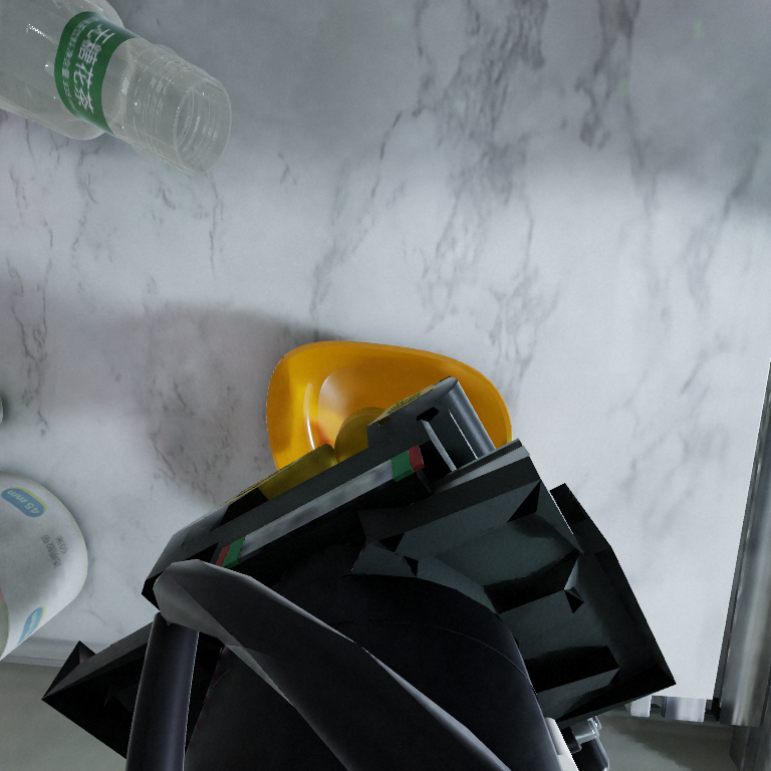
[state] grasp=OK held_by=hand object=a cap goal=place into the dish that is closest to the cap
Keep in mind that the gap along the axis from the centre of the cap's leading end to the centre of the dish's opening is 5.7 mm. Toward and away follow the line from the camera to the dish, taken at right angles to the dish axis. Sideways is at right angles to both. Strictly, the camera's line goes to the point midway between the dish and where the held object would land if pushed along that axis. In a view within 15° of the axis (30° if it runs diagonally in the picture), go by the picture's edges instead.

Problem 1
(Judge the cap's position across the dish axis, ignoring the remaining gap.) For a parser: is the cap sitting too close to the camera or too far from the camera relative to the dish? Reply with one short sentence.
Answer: It is too close to the camera.

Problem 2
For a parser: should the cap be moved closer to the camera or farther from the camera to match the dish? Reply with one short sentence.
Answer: It should be moved farther from the camera.

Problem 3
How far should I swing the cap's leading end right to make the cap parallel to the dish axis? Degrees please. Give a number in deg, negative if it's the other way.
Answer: 5.0

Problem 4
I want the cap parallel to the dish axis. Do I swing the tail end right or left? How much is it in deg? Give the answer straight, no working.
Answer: 5.0 degrees left

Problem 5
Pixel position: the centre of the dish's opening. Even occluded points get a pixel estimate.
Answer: (378, 451)

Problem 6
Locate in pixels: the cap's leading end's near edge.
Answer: (386, 409)

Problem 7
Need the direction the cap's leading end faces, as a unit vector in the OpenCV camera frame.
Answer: [0.04, -0.23, 0.97]

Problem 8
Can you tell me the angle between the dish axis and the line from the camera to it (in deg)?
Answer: 23.0

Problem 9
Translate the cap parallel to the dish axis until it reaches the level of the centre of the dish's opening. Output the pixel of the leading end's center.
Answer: (375, 436)
